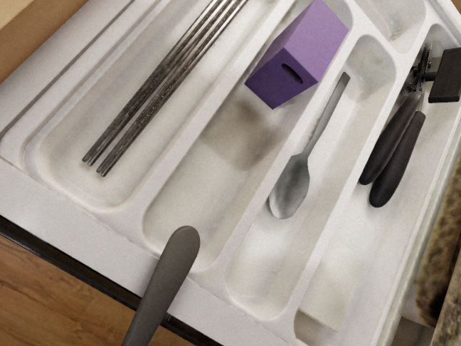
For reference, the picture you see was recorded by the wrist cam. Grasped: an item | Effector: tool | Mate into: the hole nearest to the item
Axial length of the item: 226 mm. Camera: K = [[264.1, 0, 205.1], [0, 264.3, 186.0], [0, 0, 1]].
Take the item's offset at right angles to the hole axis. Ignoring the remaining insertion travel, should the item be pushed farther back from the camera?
No.

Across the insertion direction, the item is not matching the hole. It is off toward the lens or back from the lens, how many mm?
Back from the lens, 3.9 mm.

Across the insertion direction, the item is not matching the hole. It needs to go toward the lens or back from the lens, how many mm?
Toward the lens, 3.9 mm.

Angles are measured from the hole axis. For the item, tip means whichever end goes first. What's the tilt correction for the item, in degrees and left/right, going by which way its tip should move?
5° right

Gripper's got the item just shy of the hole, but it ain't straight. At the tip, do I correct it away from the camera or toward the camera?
Toward

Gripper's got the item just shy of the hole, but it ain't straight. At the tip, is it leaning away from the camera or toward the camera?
Away

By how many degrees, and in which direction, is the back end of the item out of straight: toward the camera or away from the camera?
12°, toward the camera

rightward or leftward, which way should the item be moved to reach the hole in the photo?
rightward
